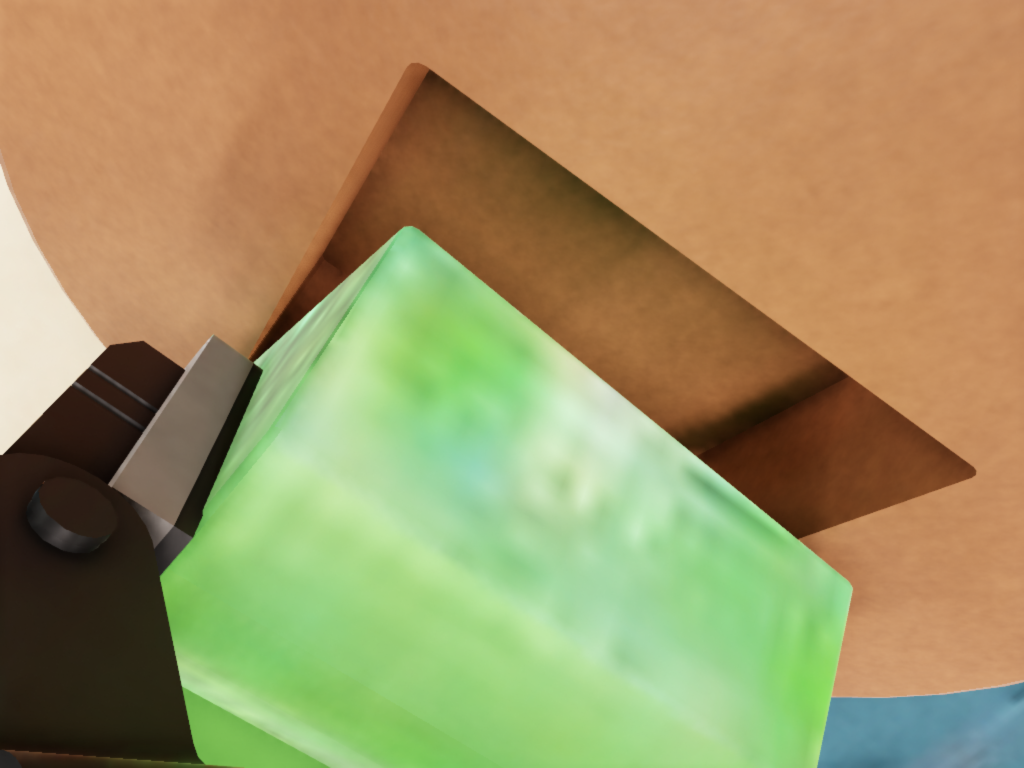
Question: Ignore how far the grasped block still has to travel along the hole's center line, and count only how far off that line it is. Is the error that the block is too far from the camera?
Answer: Yes
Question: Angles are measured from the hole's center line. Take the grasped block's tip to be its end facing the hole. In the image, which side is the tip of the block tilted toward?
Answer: Right
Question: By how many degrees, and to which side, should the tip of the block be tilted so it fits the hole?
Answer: 1.5° to the left
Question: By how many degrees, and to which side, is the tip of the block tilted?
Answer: 1.5° to the right
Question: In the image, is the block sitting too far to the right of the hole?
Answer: No
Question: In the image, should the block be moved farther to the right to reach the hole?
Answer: Yes
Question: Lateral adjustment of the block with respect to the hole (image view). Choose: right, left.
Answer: Right
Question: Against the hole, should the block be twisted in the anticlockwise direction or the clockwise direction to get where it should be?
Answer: anticlockwise
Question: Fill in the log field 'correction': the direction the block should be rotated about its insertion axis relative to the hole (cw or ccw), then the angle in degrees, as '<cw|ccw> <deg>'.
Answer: ccw 7.8
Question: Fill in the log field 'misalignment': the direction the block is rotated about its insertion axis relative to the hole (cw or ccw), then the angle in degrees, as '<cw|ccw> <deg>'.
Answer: cw 7.8
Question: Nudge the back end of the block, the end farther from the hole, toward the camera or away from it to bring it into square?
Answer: Toward the camera
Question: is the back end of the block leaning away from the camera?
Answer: yes
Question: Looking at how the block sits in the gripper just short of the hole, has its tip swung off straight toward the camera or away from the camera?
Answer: Its tip has swung 3.6° toward the camera.
